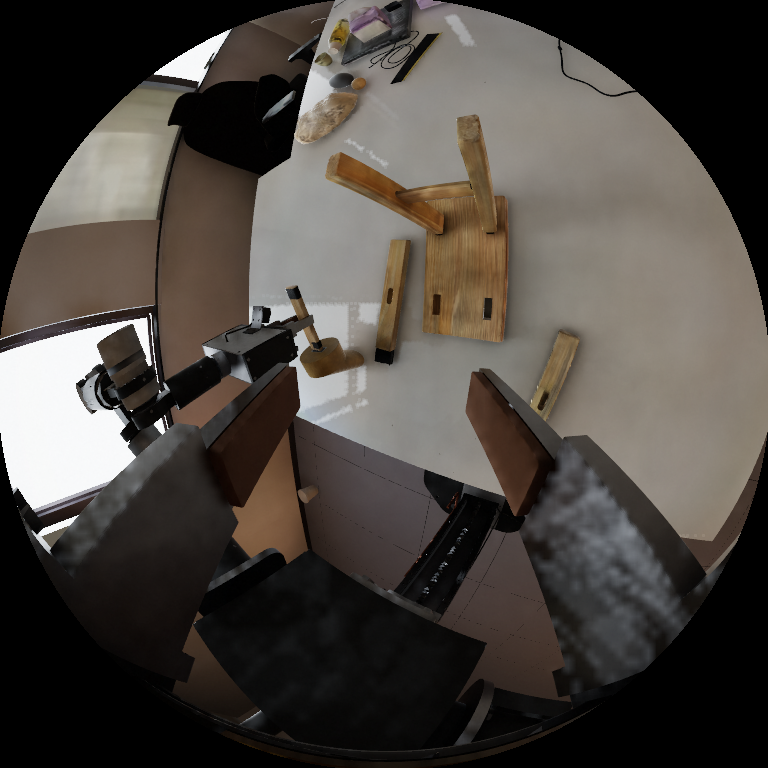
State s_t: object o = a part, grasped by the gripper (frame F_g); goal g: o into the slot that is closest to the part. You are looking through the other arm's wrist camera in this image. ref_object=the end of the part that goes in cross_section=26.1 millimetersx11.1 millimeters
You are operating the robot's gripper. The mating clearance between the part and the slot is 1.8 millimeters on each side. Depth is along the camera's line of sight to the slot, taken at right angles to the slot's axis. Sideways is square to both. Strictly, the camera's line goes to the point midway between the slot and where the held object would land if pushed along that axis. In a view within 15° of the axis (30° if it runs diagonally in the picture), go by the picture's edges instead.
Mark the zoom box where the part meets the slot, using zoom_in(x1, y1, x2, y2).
zoom_in(270, 280, 370, 380)
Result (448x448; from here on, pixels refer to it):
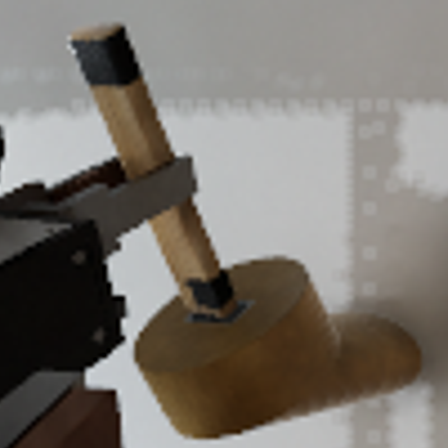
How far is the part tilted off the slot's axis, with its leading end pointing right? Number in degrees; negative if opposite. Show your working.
Leading end at (212, 307)
50 mm back along its center line: (171, 213)
If it were straight, that would be at (162, 211)
The difference has a component of 7.0 px right
At about 2.42 px/mm, that's 7.0 / 2.42 = 2.9 mm
Its tail end leans asin(2.9 / 50) = 3° that way, so its leading end points left
Answer: -3
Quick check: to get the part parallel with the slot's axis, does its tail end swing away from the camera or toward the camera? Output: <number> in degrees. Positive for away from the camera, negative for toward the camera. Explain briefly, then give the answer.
If it were straight, the part would be seen about 66° from end-on
It's seen about 59° from end-on
Its tail end leans 66 - 59 = 7° toward the camera, so its leading end points away from the camera
Answer: 7
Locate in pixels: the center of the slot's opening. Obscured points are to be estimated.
(218, 311)
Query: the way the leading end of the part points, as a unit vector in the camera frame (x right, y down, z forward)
[0.20, 0.70, 0.69]
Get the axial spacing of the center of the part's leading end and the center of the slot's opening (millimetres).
3.1 mm
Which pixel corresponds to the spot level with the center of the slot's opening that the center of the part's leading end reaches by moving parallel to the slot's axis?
(215, 313)
